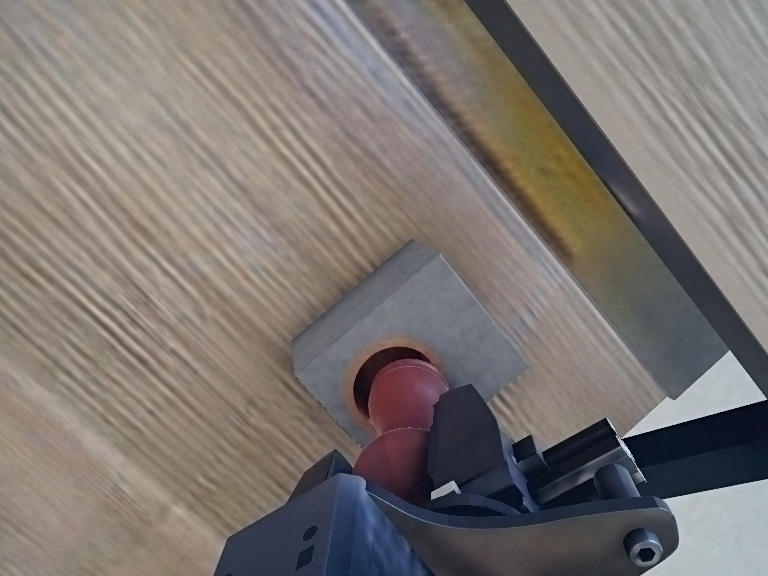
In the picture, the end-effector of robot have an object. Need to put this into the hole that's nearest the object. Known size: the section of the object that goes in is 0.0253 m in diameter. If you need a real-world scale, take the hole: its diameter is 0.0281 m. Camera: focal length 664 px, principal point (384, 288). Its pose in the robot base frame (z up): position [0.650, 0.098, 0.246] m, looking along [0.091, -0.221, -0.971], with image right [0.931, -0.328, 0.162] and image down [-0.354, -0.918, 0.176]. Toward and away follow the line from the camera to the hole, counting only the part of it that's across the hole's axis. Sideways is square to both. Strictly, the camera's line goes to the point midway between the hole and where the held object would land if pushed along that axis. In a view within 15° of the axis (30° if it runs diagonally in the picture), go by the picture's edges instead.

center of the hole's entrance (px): (396, 388)
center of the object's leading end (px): (409, 393)
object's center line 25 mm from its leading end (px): (410, 436)
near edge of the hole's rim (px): (375, 352)
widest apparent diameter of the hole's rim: 88 px
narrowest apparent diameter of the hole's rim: 82 px
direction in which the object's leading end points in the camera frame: [0.03, -0.33, 0.94]
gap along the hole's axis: 4.4 mm
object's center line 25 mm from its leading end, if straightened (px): (427, 422)
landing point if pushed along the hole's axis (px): (407, 388)
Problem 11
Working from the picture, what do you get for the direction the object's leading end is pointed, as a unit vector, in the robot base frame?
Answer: [0.23, 0.09, -0.97]
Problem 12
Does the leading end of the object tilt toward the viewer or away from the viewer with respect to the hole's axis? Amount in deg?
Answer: 3° toward
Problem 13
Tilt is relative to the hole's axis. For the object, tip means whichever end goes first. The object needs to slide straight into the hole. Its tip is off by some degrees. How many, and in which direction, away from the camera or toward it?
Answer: 3 degrees, toward the camera.
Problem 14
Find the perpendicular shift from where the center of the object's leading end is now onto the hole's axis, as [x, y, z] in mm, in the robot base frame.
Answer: [-3.1, 1.2, 0.0]
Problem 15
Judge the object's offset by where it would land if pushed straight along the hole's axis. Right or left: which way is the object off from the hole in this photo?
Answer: It's off to the right.
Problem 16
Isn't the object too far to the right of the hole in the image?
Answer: Yes
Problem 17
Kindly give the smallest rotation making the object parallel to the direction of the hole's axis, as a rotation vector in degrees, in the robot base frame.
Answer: [-5, 13, 0]
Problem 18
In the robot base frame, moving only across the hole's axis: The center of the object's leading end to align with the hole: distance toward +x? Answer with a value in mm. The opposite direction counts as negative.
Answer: -3.1
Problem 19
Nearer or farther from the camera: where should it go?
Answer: nearer
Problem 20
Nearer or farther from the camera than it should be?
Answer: farther
